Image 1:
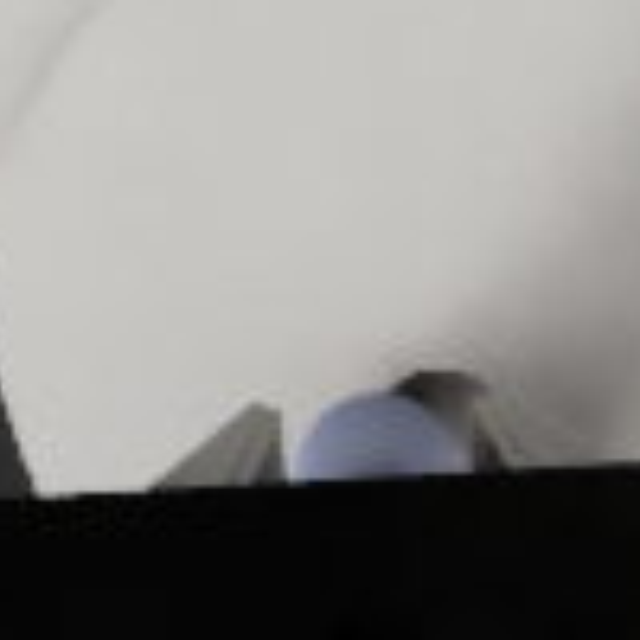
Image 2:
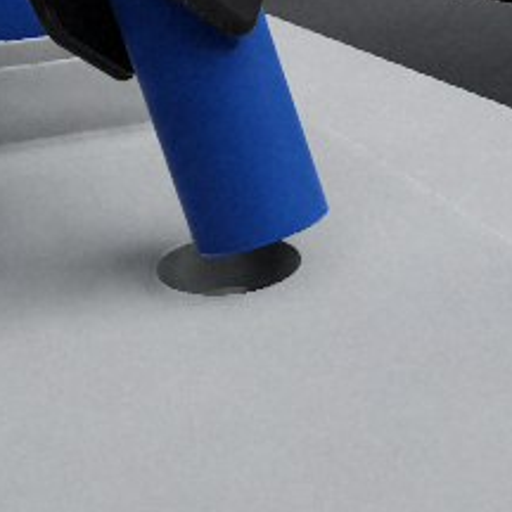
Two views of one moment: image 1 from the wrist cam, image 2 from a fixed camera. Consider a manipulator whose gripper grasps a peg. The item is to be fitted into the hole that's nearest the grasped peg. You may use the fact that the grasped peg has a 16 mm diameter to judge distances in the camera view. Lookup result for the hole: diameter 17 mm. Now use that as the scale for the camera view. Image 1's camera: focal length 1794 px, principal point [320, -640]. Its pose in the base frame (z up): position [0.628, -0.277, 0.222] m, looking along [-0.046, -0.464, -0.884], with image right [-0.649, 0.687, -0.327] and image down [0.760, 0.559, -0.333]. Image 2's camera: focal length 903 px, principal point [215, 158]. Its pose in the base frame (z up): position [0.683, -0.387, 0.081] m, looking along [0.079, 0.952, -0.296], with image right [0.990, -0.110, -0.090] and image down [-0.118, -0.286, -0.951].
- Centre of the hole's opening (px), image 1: [446, 475]
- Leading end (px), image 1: [378, 491]
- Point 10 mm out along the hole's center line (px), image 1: [416, 499]
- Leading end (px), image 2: [263, 233]
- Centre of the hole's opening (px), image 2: [228, 262]
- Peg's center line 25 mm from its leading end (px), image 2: [193, 26]
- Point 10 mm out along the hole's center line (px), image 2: [221, 183]
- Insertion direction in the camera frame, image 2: [0.09, 0.95, 0.30]
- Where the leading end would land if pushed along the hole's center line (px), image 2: [266, 268]
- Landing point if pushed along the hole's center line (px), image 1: [392, 480]
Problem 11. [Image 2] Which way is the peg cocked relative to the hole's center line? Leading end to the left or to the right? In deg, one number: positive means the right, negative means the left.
14
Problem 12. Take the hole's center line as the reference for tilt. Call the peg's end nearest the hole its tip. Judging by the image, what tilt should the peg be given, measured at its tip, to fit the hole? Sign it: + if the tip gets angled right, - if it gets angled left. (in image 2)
-14°
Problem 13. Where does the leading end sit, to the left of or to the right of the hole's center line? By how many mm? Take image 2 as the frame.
Right, 4.5 mm
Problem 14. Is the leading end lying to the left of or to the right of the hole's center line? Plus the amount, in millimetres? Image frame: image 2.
Right, 4.5 mm
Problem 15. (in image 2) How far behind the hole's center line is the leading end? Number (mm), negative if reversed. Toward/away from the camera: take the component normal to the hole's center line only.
-2.8
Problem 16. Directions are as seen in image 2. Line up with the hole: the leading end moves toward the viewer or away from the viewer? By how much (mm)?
Away, 2.8 mm
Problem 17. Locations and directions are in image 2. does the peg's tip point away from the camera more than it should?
no
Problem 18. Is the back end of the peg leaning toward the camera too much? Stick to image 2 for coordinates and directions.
No
